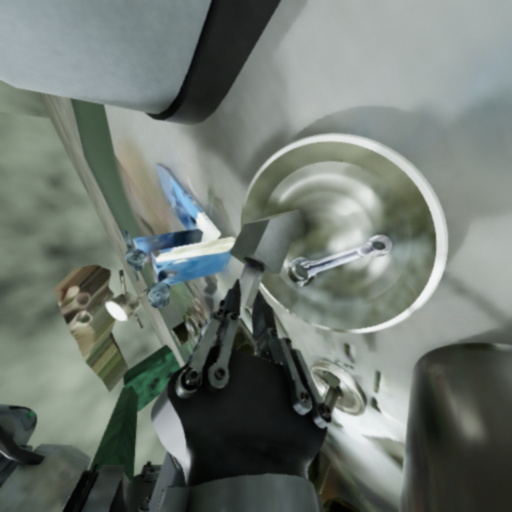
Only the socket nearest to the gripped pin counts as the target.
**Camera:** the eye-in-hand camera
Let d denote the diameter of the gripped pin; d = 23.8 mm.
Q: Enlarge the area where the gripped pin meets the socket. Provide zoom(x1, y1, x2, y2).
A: zoom(220, 240, 320, 340)
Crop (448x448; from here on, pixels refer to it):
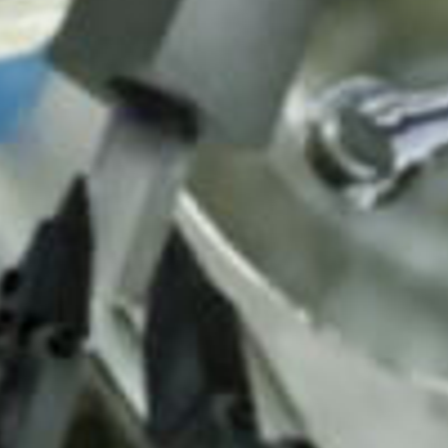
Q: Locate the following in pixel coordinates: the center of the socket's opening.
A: (151,101)
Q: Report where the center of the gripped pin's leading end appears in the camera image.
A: (158,116)
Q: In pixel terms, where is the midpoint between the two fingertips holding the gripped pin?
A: (118,200)
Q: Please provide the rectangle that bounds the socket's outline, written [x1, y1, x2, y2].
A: [105, 76, 197, 125]
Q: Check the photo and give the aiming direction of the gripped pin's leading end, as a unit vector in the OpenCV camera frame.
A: [0.33, -0.87, 0.36]
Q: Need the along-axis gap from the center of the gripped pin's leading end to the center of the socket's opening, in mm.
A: 2.9 mm
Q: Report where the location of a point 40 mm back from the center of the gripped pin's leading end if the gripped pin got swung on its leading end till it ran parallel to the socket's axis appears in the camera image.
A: (92,261)
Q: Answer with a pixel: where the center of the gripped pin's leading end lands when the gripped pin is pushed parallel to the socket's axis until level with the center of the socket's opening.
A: (162,106)
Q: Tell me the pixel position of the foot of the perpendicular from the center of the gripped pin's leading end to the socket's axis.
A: (146,111)
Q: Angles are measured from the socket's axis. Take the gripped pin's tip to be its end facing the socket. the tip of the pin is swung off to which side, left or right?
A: left
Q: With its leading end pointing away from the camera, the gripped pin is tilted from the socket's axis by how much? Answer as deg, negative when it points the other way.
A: +3
